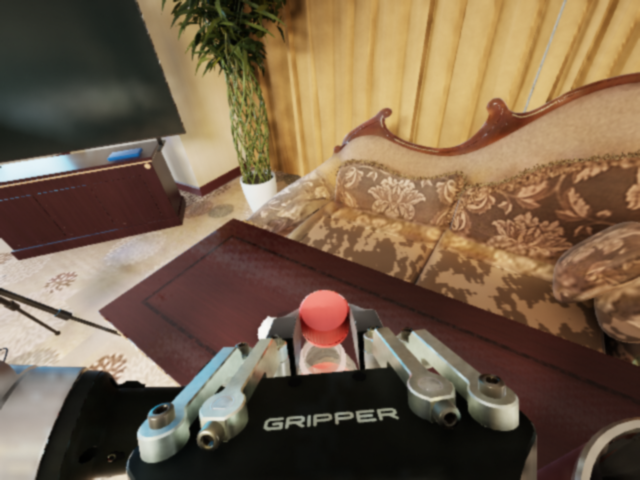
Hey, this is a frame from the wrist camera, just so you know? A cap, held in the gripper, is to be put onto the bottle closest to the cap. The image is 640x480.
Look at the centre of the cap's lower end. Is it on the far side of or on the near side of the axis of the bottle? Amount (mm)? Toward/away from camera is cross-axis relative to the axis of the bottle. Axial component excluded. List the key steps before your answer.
Bottom at (325, 324), bottle at (322, 358)
Gap along the axis ≈ 30.7 mm
Pushed straight on, it lands at (327, 349)
Its miss has a component of 7.3 px to the far side
Scale that way ≈ 1.37 px/mm
Offset = 7.3 / 1.37 = 5.3 mm
=> far side, 5.3 mm
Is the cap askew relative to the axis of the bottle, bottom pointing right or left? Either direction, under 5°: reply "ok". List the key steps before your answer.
Bottom at (325, 324)
10 mm back along its center line: (324, 316)
If it were straight, that would be at (324, 314)
The difference has a component of 0.2 px right
At about 1.65 px/mm, that's 0.2 / 1.65 = 0.1 mm
Its upper end leans asin(0.1 / 10) = 1° that way, so its bottom points left
=> ok
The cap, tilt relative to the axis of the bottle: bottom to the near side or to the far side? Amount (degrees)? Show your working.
Bottom at (325, 324)
10 mm back along its center line: (324, 316)
If it were straight, that would be at (324, 314)
The difference has a component of 1.2 px to the near side
At about 1.39 px/mm, that's 1.2 / 1.39 = 0.9 mm
Its upper end leans asin(0.9 / 10) = 5° that way, so its bottom points to the far side
=> far side, 5°
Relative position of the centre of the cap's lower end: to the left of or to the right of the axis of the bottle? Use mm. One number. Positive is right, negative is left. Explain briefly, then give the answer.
Bottom at (325, 324), bottle at (322, 358)
Gap along the axis ≈ 30.7 mm
Pushed straight on, it lands at (327, 349)
Its miss has a component of 6.3 px right
Scale that way ≈ 1.44 px/mm
Offset = 6.3 / 1.44 = 4.4 mm
=> 4.4
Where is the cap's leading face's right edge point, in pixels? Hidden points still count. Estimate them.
(349, 321)
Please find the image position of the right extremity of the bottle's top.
(345, 354)
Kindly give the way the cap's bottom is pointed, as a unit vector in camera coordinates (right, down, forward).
[0.05, 0.72, 0.69]
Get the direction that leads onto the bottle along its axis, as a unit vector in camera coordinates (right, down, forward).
[0.07, 0.78, 0.63]
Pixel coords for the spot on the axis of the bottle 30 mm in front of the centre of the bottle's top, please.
(319, 333)
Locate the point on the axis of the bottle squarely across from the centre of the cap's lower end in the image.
(319, 332)
